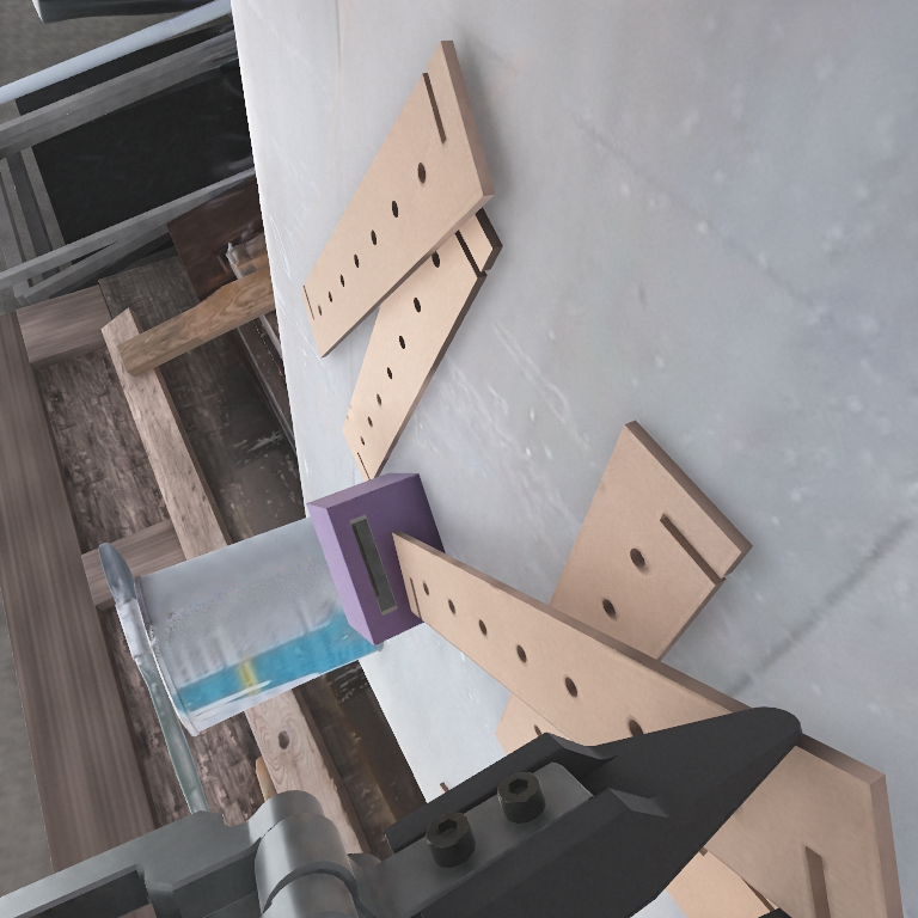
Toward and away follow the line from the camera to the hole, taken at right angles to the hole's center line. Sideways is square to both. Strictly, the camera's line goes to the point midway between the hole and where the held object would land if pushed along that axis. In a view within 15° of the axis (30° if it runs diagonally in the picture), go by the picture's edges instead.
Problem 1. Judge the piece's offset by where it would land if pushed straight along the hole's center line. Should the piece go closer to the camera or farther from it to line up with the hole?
Closer
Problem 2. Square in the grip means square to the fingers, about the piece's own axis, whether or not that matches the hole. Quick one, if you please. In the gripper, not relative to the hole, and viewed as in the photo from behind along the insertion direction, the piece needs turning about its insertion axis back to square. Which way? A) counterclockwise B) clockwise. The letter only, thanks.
A
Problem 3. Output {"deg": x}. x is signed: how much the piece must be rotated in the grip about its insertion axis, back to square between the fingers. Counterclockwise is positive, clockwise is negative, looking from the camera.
{"deg": 5.0}
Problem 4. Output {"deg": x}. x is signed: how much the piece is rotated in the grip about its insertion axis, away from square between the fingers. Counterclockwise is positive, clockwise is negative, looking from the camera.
{"deg": -5.0}
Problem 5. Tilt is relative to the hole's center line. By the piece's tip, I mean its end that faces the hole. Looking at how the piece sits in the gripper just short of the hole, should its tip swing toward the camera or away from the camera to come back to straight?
Its tip should swing 2.2° away from the camera.
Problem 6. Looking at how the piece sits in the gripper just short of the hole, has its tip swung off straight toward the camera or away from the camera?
Its tip has swung 2.2° toward the camera.
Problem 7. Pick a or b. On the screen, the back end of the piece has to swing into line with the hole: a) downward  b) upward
b
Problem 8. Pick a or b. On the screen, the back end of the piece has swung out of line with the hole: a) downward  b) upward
a
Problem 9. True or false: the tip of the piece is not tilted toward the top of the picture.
False
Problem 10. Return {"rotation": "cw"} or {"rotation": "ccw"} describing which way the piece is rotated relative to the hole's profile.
{"rotation": "cw"}
